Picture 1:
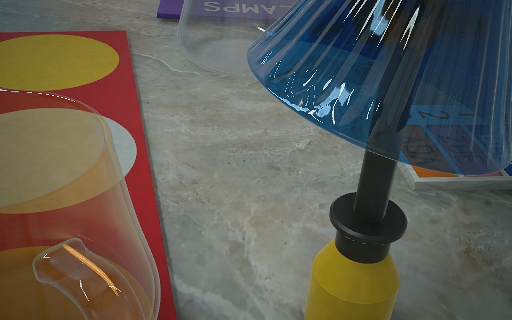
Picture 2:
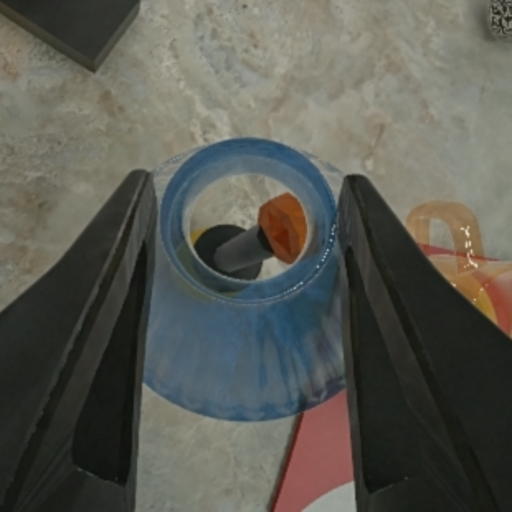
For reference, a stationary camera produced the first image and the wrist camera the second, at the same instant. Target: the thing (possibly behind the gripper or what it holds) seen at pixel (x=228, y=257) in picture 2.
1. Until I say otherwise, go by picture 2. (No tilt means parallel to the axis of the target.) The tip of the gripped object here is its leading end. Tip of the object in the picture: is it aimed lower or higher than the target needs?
lower
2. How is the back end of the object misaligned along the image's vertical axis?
Tilted up
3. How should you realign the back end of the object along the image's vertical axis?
Tilt it down
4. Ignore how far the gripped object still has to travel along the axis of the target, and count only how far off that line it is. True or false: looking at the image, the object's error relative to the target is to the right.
False
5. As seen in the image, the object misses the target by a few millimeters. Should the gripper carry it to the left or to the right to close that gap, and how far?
To the right, 2.5 mm
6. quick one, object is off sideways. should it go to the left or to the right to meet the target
to the right
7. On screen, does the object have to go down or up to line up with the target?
Up
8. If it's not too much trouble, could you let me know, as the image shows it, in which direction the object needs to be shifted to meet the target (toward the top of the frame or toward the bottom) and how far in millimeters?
Toward the top of the frame, 10.5 mm
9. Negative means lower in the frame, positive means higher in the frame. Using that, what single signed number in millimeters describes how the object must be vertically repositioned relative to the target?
+10.5 mm
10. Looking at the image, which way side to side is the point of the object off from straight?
Right
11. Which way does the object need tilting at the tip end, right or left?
Left
